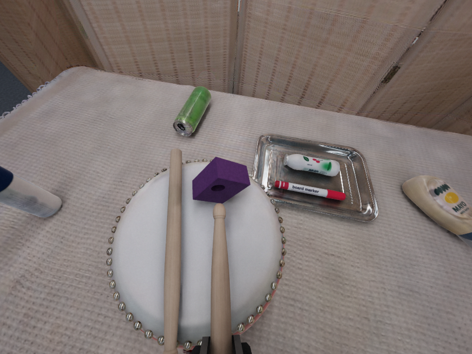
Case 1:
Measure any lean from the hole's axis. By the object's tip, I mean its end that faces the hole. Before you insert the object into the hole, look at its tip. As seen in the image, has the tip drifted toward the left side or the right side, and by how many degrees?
The right side, 5 degrees
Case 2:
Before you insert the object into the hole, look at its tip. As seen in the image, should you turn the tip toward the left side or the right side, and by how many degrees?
The left side, 5 degrees
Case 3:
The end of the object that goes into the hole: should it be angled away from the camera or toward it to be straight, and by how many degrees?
Away from the camera, 6°
